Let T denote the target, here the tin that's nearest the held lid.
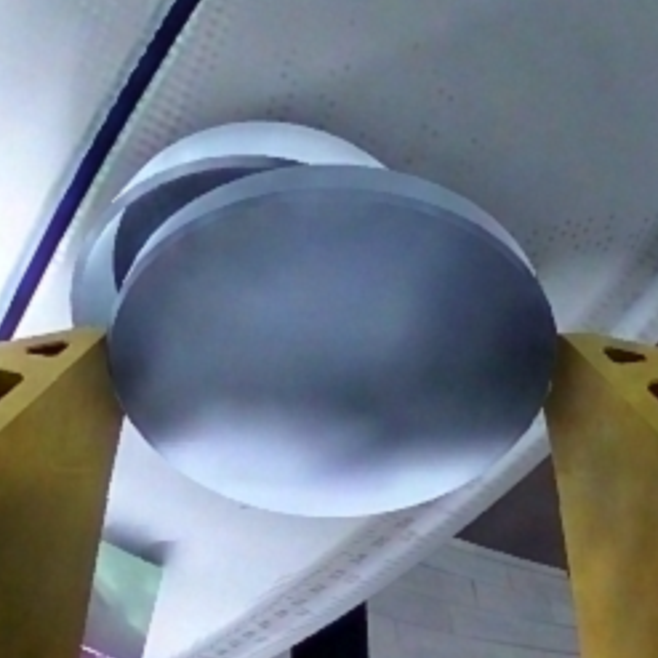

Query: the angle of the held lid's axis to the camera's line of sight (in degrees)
42
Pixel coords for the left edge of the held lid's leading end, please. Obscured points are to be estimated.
(119, 333)
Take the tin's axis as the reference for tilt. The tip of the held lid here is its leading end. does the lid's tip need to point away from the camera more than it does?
yes
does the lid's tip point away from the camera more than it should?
no
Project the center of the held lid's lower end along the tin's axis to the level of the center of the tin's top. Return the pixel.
(331, 344)
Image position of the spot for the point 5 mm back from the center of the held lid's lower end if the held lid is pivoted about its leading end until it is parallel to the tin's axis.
(331, 379)
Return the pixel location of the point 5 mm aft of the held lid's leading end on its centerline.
(331, 382)
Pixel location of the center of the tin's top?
(256, 341)
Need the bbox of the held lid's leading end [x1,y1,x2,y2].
[118, 164, 543, 486]
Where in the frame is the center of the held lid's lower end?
(331, 360)
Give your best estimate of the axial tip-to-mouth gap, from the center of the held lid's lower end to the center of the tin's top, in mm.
4.5
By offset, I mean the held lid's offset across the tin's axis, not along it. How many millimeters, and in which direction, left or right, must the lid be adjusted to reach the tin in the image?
12.3 mm, left
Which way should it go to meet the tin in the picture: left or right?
Left
